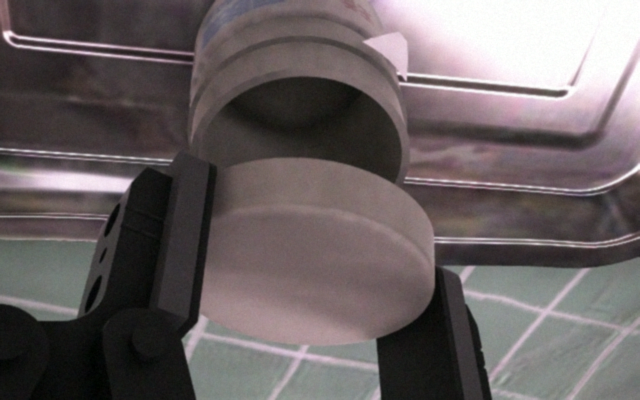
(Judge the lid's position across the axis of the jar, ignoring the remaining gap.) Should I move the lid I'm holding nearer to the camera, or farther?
I should move it nearer.
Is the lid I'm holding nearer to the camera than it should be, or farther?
It's farther than it should be.
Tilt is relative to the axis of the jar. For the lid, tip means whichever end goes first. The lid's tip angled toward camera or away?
toward
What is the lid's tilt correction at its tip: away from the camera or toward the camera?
The tip needs 11.5° away from the camera.
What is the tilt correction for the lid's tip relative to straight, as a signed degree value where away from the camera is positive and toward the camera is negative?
+11.5°
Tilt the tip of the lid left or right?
Left
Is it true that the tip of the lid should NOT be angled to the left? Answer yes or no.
no
